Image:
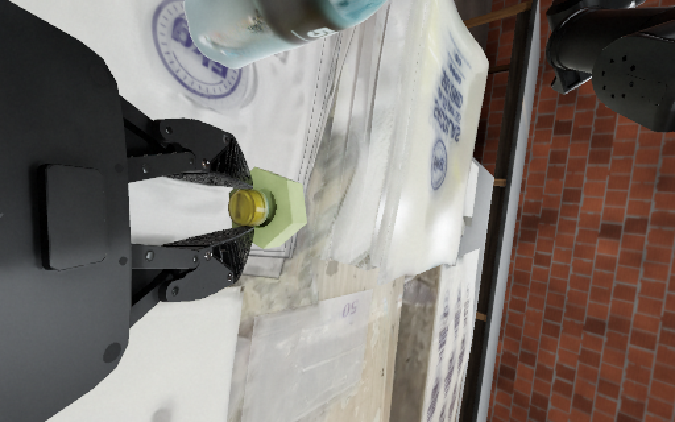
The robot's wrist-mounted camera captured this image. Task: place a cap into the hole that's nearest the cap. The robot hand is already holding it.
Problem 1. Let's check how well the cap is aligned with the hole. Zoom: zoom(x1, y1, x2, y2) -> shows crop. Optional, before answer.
zoom(210, 150, 350, 290)
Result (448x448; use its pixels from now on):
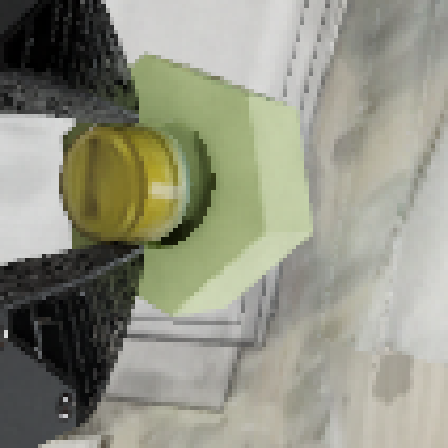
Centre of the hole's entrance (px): [157, 182]
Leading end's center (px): [144, 183]
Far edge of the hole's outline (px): [103, 178]
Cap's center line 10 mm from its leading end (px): [113, 184]
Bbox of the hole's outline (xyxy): [103, 116, 214, 249]
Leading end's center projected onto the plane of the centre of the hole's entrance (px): [151, 183]
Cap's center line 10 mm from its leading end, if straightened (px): [116, 181]

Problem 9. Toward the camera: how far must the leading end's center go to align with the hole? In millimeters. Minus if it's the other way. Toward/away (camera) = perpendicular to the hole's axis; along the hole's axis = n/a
1.6

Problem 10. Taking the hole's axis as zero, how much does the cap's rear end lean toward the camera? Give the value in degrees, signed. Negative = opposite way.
-4
